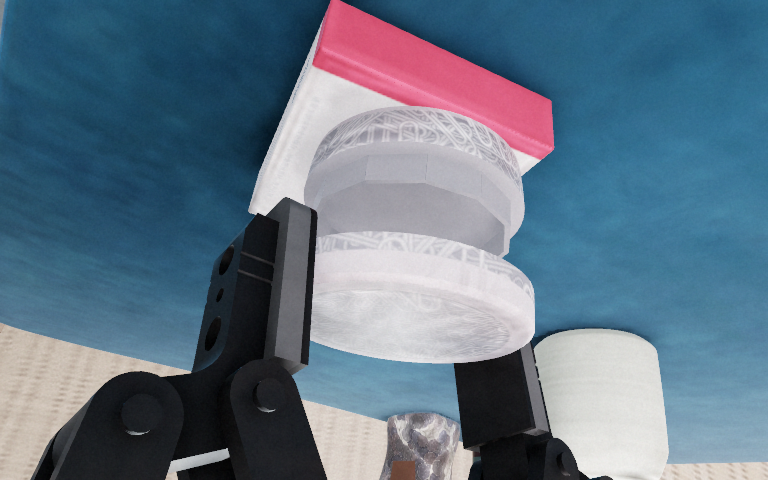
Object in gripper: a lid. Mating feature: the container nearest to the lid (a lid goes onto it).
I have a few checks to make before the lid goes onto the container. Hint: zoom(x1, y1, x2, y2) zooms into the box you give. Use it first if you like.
zoom(210, 0, 640, 430)
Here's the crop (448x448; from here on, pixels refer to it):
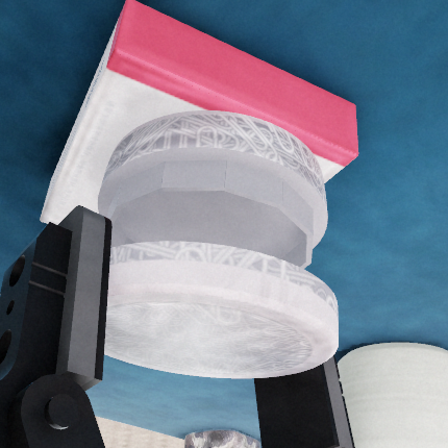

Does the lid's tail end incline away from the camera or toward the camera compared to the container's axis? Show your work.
Leading end at (200, 303)
10 mm back along its center line: (196, 344)
If it were straight, that would be at (196, 343)
The difference has a component of 0.7 px away from the camera
At about 1.5 px/mm, that's 0.7 / 1.5 = 0.5 mm
Its tail end leans asin(0.5 / 10) = 3° that way, so its leading end points toward the camera
=> away

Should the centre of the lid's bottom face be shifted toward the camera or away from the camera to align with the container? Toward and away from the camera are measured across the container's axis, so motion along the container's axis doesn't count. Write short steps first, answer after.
Leading end at (200, 303), container at (207, 248)
Gap along the axis ≈ 19.7 mm
Pushed straight on, it lands at (207, 232)
Its miss has a component of 15.8 px toward the camera
Scale that way ≈ 1.95 px/mm
Offset = 15.8 / 1.95 = 8.1 mm
=> away

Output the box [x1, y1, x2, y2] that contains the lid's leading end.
[69, 241, 337, 344]

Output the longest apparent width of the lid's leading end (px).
269

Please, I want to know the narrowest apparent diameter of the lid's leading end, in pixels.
100

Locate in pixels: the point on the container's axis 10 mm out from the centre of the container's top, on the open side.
(204, 282)

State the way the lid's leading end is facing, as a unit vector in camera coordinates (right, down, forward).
[0.12, -0.89, 0.45]
